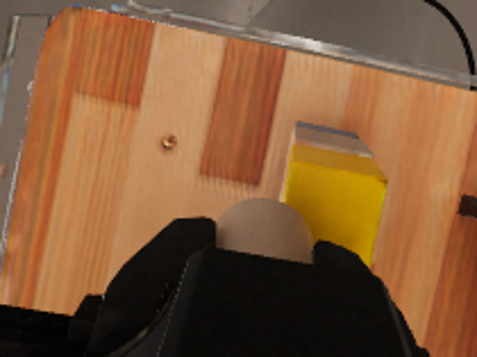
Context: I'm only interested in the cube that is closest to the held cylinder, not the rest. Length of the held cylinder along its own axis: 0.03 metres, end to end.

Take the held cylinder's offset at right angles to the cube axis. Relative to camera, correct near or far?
Near
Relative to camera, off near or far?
Far
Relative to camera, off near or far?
Far
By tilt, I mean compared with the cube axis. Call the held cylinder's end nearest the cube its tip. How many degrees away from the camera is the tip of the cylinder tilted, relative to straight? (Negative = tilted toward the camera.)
-9°
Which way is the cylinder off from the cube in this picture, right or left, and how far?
Left, 21.1 mm
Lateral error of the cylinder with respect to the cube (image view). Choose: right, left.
Left
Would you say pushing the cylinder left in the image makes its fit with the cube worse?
Yes
